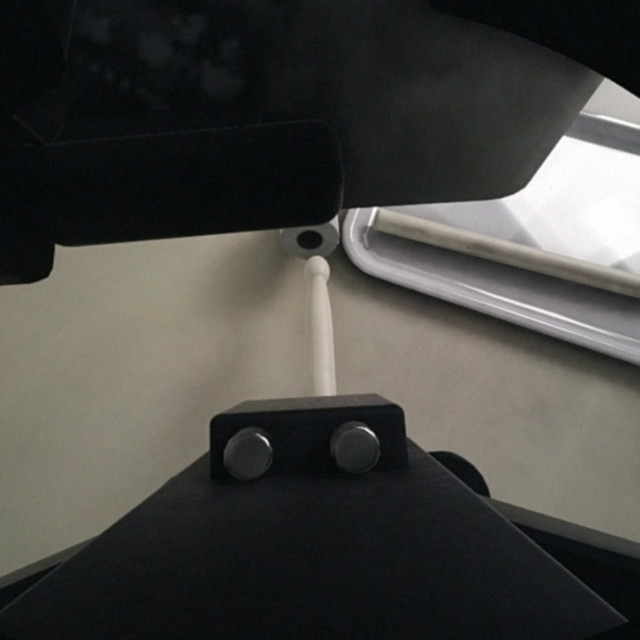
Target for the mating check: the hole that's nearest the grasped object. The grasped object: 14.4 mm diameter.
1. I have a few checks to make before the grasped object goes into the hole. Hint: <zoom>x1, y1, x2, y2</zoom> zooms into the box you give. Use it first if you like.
<zoom>270, 190, 420, 340</zoom>
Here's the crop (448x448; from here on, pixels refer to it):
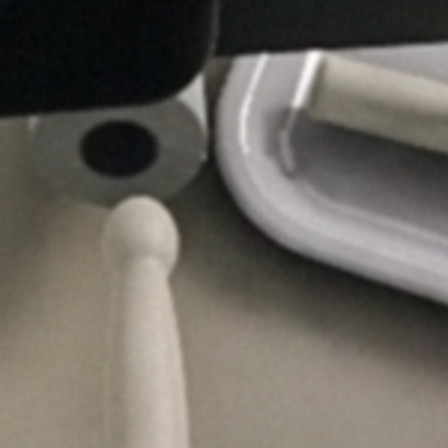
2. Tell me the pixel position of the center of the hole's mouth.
(119, 150)
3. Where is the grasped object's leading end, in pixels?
(138, 204)
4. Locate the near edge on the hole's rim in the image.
(117, 122)
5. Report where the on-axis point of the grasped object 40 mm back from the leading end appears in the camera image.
(144, 379)
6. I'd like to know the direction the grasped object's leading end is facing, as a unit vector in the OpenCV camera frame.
[-0.03, -0.86, 0.50]
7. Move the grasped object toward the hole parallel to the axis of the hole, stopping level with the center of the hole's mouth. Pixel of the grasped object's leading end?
(136, 150)
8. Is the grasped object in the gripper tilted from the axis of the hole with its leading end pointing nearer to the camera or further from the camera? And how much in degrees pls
0 degrees
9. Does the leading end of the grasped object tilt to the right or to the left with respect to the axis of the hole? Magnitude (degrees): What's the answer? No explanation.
0 degrees
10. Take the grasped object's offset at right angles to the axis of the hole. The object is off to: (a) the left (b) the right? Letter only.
b
